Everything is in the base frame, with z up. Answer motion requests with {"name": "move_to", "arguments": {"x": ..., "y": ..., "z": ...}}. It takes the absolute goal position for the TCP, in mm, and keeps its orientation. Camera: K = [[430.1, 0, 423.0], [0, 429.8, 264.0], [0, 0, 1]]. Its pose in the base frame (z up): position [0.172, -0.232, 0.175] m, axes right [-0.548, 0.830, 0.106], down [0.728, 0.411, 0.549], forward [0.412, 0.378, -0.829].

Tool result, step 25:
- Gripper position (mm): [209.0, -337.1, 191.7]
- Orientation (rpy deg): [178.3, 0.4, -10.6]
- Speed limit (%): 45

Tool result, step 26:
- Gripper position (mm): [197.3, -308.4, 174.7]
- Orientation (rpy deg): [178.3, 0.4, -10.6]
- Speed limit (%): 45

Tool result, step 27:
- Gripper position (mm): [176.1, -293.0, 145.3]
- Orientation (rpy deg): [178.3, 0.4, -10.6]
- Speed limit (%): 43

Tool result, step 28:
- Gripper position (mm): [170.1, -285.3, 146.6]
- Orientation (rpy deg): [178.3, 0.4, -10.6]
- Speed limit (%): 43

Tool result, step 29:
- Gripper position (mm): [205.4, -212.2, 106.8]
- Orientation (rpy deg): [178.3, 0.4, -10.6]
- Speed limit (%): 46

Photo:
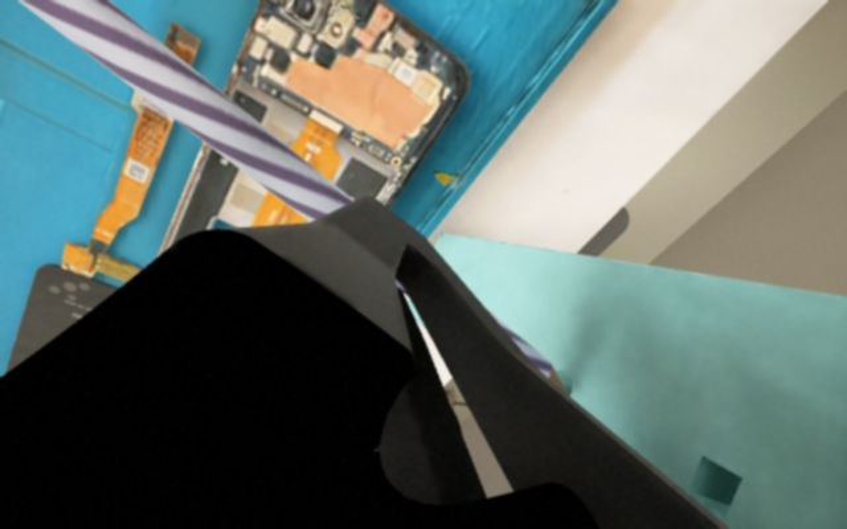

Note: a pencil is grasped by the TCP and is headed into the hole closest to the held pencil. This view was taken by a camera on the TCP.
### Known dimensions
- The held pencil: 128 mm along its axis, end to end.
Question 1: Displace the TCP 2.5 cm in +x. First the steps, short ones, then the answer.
Now at [205.4, -212.2, 106.8]
Move by [25.0, 0.0, 0.0]
x: 205.4 + 25.0 = 230.4
y: -212.2 + 0.0 = -212.2
z: 106.8 + 0.0 = 106.8
Answer: {"name": "move_to", "arguments": {"x": 230.4, "y": -212.2, "z": 106.8}}

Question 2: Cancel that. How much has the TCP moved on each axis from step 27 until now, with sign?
[29.3, 80.8, -38.5]

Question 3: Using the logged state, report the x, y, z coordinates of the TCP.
[205.4, -212.2, 106.8]

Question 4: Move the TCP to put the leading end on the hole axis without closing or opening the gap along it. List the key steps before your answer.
Now at [205.4, -212.2, 106.8]
Move by [2.1, 0.0, -4.0]
x: 205.4 + 2.1 = 207.5
y: -212.2 + 0.0 = -212.2
z: 106.8 - 4.0 = 102.8
Answer: {"name": "move_to", "arguments": {"x": 207.5, "y": -212.2, "z": 102.8}}
